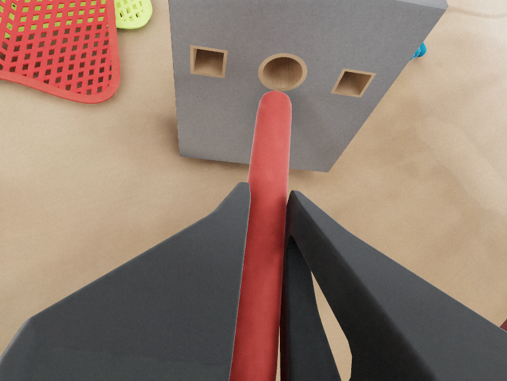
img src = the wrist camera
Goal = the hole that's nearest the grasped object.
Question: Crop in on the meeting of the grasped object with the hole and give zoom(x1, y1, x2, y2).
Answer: zoom(150, 0, 380, 230)
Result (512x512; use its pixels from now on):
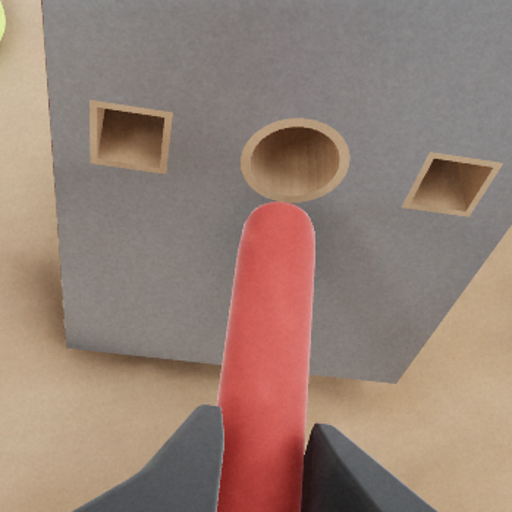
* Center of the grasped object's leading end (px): [279, 224]
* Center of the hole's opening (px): [294, 163]
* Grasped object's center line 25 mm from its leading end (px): [268, 342]
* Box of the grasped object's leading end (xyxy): [245, 198, 313, 248]
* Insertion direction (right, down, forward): [0.03, -0.89, 0.46]
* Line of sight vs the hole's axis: 43°
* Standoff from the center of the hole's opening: 14.6 mm
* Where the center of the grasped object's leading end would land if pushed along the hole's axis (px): [279, 163]
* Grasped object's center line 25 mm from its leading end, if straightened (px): [279, 345]

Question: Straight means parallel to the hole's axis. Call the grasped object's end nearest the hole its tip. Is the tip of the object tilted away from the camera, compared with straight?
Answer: Yes

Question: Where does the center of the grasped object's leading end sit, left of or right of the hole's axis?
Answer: Left

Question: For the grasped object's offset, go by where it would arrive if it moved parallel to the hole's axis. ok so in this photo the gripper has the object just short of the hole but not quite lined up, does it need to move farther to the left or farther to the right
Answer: farther to the right

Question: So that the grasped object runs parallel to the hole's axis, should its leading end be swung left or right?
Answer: Left

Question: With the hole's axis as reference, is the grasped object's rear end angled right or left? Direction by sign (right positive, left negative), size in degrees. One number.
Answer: -4
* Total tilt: 5°
